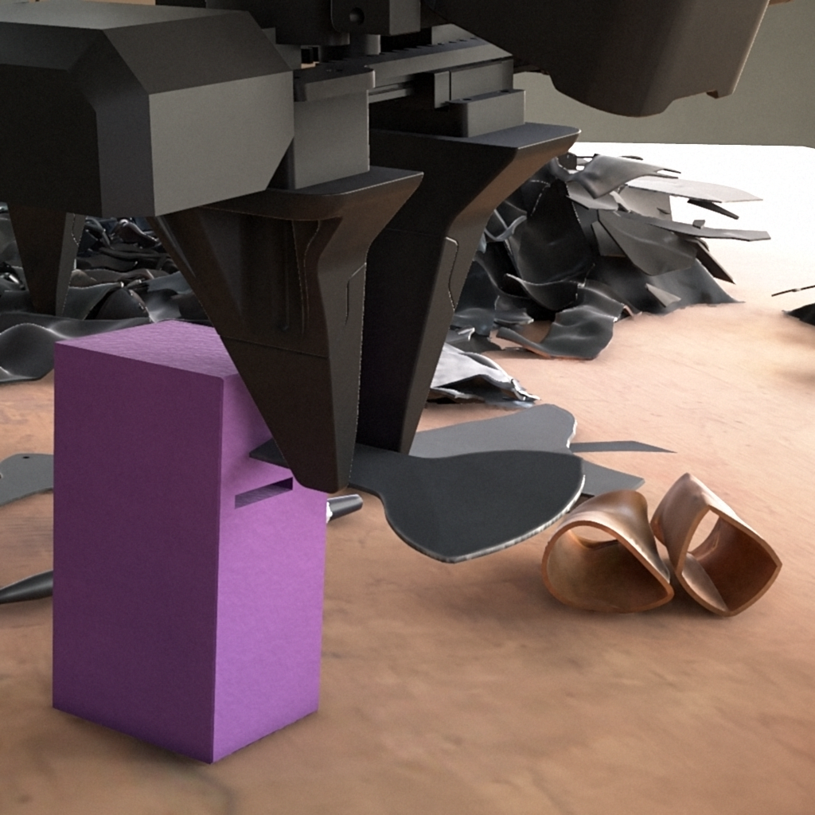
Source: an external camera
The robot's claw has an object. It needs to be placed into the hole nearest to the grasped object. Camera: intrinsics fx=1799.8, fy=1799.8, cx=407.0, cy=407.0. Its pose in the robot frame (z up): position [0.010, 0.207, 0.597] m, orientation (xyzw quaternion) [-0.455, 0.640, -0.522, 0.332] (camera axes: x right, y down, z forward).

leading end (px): [269, 442]
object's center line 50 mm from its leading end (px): [459, 492]
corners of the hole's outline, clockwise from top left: [235, 495], [293, 476], [292, 490], [234, 509]
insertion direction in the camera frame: [-0.83, -0.17, 0.53]
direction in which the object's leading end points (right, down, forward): [-0.81, -0.19, 0.56]
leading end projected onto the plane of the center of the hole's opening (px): [266, 441]
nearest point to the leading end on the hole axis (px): [267, 493]
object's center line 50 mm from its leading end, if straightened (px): [464, 487]
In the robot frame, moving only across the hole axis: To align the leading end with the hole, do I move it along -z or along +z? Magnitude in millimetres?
-z, 11.5 mm
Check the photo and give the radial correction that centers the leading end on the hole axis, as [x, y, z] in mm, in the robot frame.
[-0.1, 0.1, -11.5]
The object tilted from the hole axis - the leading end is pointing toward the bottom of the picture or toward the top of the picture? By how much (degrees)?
up, 1 deg
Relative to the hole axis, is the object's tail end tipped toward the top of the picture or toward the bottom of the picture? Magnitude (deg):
down, 1 deg
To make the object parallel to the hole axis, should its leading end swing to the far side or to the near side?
near side
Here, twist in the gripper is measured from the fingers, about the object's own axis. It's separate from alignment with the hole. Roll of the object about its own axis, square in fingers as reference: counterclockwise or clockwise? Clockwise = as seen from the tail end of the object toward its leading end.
counterclockwise
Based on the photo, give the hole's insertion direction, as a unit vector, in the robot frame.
[0.82, 0.57, 0.00]
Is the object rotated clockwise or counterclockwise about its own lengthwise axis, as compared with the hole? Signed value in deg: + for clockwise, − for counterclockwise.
-13
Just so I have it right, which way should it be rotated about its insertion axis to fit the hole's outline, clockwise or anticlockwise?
Clockwise
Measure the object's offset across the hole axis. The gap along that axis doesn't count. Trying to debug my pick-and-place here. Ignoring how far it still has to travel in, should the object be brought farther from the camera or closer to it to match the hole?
Farther
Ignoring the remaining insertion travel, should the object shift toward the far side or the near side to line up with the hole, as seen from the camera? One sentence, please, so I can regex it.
It should shift toward the far side.
